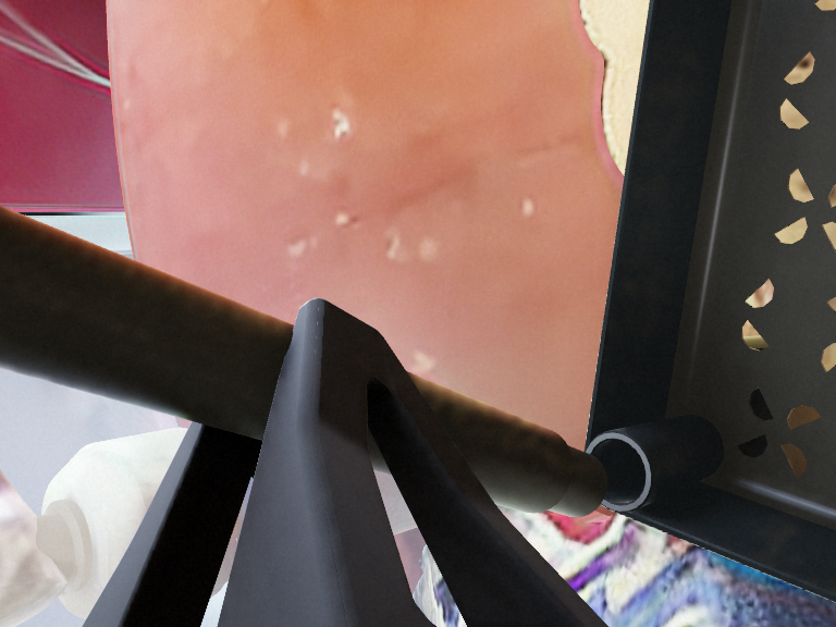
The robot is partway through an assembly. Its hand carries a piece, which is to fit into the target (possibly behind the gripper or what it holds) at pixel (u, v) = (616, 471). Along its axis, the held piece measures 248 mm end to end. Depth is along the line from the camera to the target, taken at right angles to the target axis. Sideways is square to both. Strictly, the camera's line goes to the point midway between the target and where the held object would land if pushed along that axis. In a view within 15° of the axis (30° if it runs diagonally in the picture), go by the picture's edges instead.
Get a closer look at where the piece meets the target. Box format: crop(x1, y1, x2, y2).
crop(410, 310, 700, 600)
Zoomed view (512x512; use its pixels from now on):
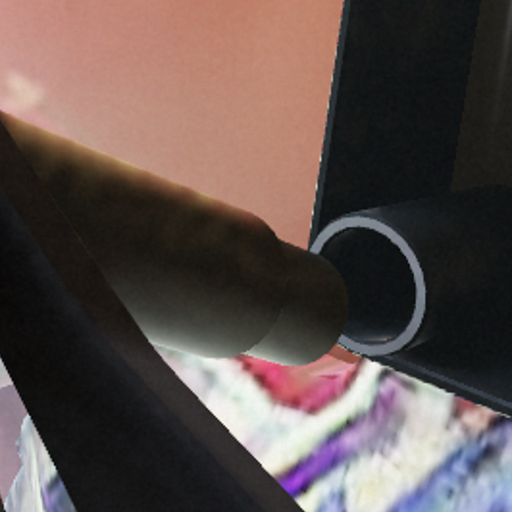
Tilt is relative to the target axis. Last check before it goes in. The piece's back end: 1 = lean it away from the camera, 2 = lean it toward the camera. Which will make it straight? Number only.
1
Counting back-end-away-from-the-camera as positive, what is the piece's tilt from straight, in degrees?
-12.3 degrees
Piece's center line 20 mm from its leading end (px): x=208, y=278
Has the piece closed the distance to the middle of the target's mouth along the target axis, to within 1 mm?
No
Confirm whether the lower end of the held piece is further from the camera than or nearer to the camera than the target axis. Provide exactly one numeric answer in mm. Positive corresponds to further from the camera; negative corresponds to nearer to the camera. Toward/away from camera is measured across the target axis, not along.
+1
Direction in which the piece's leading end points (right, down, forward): [0.61, 0.30, 0.73]
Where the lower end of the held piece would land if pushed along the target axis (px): x=361, y=288
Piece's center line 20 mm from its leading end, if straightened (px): x=192, y=343
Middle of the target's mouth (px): x=364, y=286
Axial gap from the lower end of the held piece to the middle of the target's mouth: 13 mm
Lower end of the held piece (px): x=298, y=308
